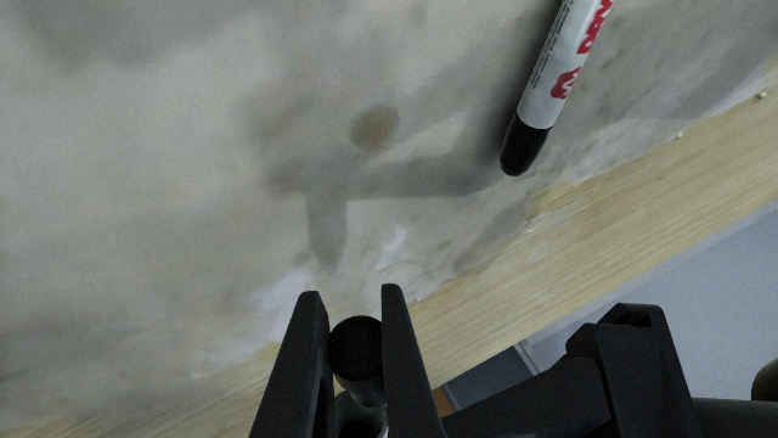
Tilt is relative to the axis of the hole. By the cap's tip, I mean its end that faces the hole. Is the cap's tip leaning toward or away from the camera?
It's leaning away from the camera.
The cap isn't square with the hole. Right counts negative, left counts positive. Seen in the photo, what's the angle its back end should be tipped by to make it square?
-8°
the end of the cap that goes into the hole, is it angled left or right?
right
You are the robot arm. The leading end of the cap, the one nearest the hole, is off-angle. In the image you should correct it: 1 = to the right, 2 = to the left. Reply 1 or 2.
2
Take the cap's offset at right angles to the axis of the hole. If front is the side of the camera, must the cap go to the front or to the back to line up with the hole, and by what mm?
To the front, 8 mm.
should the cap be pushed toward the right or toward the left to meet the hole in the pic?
toward the left
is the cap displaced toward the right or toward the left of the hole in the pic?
toward the right
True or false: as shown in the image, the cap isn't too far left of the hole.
True
